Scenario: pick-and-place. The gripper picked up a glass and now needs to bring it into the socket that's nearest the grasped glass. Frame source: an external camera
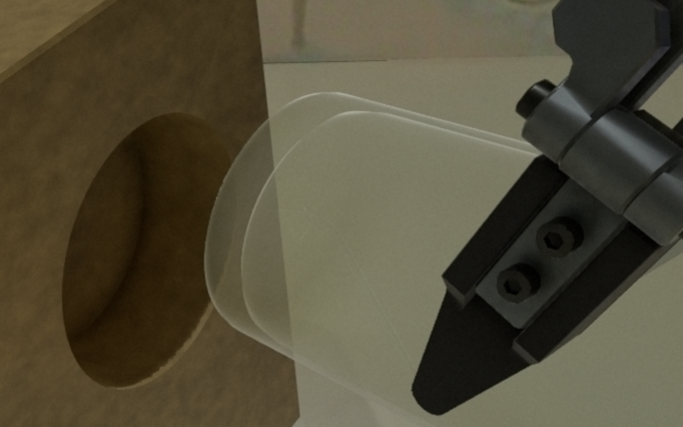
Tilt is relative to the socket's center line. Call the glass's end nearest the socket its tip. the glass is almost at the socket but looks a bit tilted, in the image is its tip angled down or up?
its tip is angled up.
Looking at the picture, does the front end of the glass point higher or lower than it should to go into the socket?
higher
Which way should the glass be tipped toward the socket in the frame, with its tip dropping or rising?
dropping
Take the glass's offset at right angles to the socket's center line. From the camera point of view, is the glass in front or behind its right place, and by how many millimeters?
Behind, 32.0 mm
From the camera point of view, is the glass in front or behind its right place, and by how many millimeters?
Behind, 32.0 mm
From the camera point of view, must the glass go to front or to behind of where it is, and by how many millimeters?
To front, 32.0 mm
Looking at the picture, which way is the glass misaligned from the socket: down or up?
Up
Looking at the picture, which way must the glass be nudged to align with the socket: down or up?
Down
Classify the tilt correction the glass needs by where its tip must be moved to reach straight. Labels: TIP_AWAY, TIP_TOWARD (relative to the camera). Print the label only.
TIP_TOWARD
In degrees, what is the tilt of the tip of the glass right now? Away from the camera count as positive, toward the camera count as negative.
+6°
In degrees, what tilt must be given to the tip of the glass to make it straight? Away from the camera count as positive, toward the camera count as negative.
-6°
